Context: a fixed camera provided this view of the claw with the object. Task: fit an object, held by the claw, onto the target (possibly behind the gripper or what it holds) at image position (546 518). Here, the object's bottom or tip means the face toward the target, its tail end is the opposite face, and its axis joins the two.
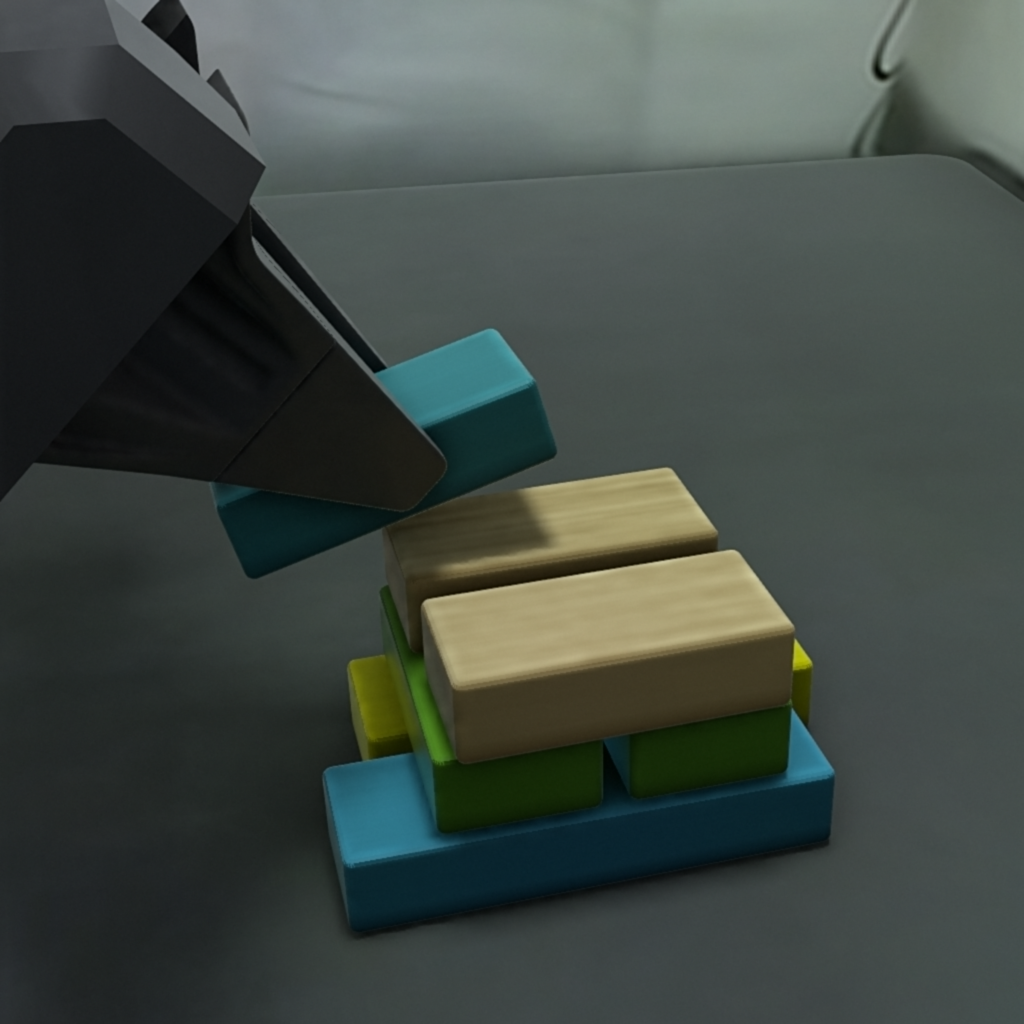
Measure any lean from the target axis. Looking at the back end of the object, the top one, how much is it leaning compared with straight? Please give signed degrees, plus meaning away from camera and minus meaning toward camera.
-2°

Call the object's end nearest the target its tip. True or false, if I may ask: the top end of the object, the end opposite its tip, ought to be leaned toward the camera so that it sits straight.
False

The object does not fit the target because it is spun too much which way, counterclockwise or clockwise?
counterclockwise

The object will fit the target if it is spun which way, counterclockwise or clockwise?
clockwise

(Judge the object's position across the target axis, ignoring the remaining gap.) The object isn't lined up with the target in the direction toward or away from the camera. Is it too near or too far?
Too near

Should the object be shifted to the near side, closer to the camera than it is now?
No

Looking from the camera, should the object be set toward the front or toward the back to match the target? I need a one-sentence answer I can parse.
It should be set toward the back.

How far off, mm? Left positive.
26.9 mm

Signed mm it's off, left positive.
26.9 mm

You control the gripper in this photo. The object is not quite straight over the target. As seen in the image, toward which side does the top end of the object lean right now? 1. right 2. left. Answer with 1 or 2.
2

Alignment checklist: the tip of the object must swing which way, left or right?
left
